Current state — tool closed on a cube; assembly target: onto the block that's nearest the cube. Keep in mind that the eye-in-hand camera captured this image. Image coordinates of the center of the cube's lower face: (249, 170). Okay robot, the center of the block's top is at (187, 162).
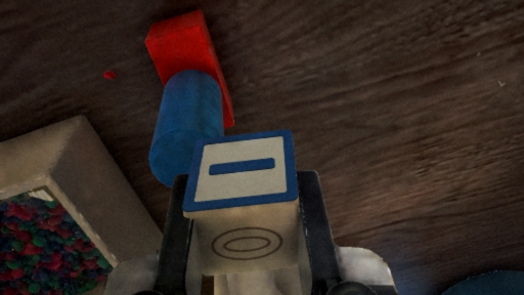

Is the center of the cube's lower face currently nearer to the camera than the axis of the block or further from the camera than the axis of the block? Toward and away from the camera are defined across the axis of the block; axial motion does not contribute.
nearer
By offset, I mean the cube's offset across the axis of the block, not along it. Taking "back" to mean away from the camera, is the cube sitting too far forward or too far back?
too far forward
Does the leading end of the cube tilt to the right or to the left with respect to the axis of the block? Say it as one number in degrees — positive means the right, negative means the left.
3.3
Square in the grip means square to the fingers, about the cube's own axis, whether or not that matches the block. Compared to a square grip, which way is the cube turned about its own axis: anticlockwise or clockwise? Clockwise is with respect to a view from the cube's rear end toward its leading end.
anticlockwise
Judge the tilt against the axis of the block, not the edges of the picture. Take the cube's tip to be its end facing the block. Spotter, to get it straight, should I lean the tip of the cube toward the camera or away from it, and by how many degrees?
Away from the camera, 7.1°
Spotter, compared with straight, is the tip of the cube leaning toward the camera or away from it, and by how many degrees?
Toward the camera, 7.1°
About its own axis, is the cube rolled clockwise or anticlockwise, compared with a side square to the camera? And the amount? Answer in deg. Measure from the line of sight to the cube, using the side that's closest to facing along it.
5.5° anticlockwise
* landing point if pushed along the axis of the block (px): (244, 133)
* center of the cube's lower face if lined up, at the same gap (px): (183, 202)
